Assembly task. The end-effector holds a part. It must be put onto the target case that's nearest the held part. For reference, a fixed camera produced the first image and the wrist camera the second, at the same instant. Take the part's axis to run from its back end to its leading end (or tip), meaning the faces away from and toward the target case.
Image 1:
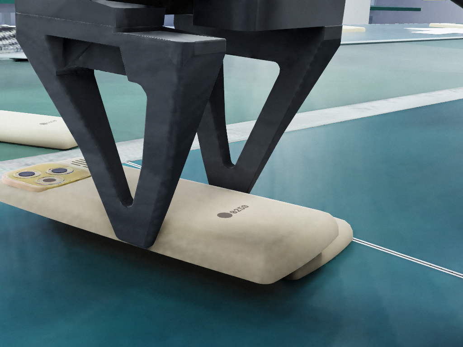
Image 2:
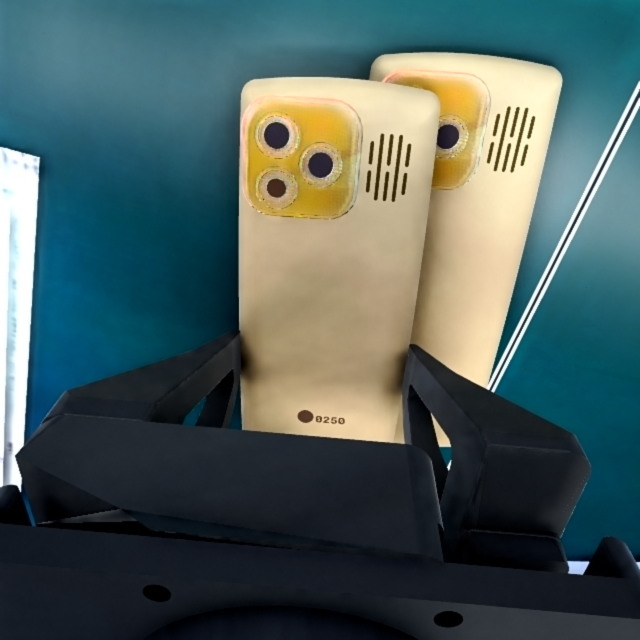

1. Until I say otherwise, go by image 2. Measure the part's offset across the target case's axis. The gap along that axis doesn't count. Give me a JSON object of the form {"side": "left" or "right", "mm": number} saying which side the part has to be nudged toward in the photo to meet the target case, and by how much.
{"side": "right", "mm": 34}
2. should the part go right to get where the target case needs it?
yes
